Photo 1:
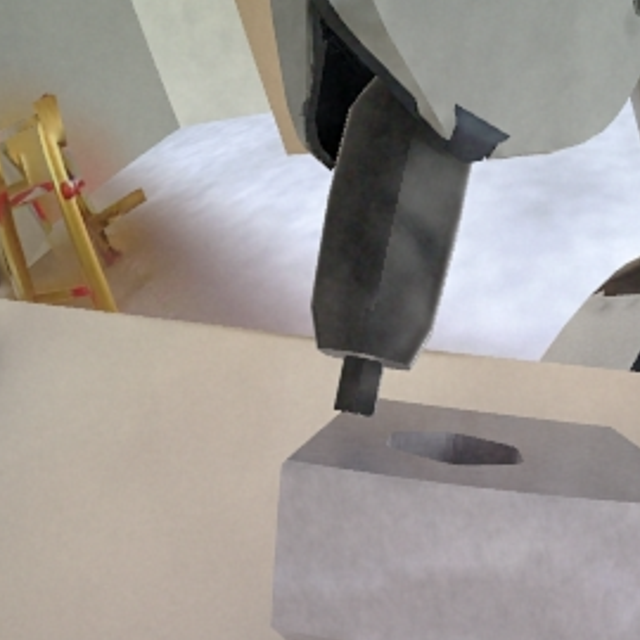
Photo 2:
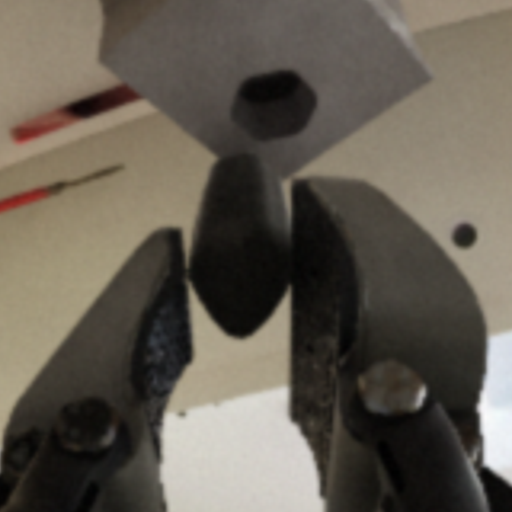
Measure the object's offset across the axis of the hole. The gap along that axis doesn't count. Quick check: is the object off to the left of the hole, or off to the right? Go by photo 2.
It's off to the left.
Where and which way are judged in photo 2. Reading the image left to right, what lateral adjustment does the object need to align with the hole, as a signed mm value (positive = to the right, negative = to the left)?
+8.8 mm
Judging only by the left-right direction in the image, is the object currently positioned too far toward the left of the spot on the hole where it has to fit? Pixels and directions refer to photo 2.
Yes
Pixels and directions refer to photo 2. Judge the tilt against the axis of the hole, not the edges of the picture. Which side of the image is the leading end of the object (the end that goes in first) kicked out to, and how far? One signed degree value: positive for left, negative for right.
-4°
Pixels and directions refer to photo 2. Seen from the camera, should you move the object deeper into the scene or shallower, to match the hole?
Shallower
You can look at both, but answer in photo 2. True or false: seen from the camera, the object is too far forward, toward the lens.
False
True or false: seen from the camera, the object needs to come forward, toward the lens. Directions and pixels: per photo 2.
True
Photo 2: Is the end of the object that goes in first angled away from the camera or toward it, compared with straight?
away
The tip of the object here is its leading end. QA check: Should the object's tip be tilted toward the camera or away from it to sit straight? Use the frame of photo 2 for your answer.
The tip should be tilted 12° toward the camera.
